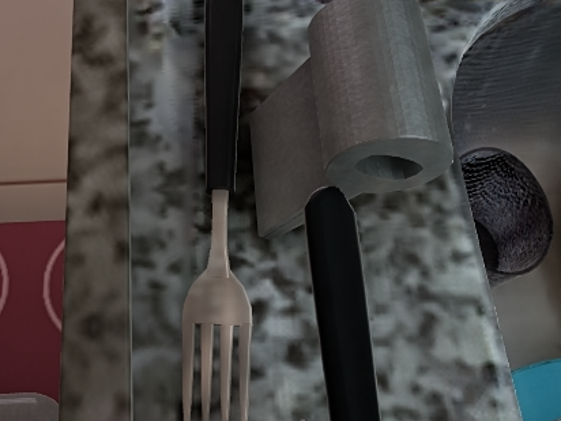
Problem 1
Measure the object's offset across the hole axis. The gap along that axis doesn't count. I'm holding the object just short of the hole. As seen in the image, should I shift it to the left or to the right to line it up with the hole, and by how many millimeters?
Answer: To the right, 18 mm
